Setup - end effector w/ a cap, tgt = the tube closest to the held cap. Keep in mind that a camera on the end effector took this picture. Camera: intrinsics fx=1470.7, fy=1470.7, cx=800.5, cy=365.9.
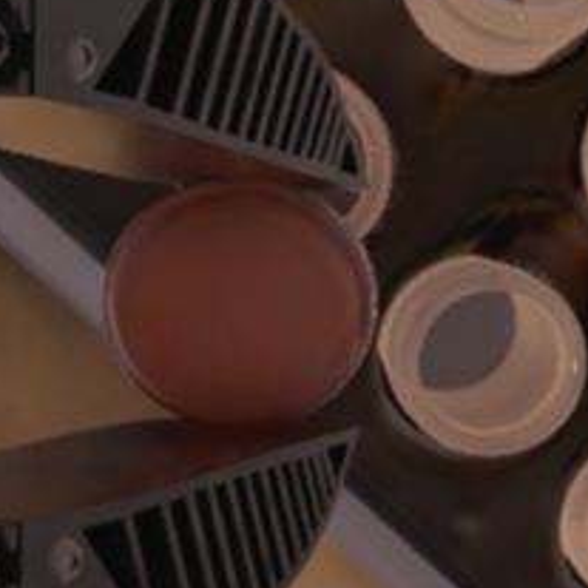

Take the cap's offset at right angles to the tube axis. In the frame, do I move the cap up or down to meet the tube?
up
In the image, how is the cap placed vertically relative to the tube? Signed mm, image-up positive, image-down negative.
-18 mm
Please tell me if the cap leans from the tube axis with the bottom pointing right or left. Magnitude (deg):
1 deg right
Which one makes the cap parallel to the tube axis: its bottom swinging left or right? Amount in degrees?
1 deg left
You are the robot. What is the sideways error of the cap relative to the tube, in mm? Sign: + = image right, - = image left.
-4 mm
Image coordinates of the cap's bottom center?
[249, 299]
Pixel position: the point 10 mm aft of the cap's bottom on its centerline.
[243, 302]
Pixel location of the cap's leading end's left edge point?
[114, 301]
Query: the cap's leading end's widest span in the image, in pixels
263
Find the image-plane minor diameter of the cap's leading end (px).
245
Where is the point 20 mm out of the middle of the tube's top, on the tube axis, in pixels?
[278, 152]
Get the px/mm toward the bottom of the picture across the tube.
7.8
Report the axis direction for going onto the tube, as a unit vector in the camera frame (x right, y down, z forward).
[-0.30, -0.09, 0.95]
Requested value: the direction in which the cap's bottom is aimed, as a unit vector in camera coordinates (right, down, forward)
[-0.29, -0.08, 0.95]
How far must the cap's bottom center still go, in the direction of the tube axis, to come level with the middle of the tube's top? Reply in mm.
Unclear when looking along the axis: probably 0 to 14 mm. A look from the side would settle it.
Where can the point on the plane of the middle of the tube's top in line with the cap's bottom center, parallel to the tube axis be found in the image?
[251, 297]
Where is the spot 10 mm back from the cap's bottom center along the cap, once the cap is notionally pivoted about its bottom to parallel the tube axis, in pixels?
[244, 304]
